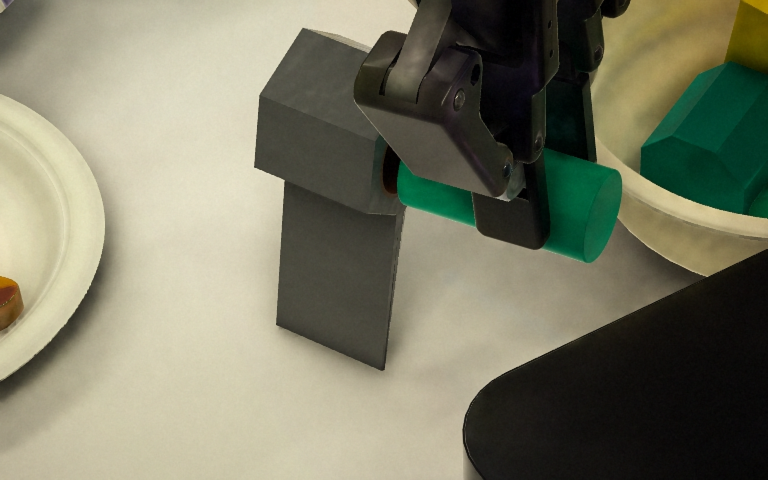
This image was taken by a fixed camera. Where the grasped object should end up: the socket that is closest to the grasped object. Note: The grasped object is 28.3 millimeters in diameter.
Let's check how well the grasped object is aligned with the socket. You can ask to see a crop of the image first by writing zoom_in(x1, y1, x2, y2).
zoom_in(260, 0, 600, 340)
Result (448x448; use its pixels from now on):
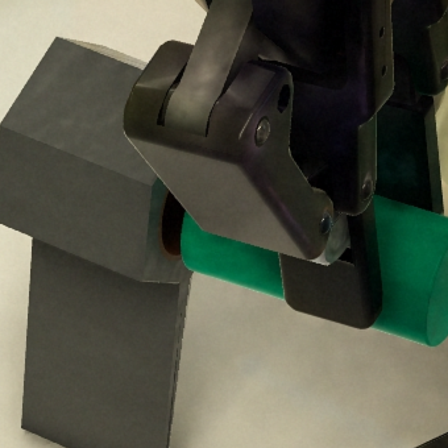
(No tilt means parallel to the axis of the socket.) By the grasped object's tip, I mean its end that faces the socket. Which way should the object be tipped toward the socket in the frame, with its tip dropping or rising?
rising
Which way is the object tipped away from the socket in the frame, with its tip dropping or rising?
dropping
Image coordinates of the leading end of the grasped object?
(208, 209)
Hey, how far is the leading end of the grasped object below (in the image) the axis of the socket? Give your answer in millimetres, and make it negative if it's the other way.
+3
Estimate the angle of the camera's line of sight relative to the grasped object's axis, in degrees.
69°
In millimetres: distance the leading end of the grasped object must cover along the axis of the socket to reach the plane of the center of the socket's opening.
4 mm
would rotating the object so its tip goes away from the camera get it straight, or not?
yes
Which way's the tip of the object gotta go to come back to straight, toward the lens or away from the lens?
Away
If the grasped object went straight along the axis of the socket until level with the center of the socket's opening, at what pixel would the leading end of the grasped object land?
(192, 203)
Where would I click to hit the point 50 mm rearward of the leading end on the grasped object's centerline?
(412, 273)
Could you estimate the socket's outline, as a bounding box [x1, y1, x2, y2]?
[161, 127, 231, 255]
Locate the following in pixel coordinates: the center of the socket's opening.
(197, 191)
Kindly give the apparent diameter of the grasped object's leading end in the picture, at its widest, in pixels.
126 px
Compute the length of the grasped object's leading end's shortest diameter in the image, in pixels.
44 px
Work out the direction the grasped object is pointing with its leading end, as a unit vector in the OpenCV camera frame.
[-0.89, -0.29, 0.36]
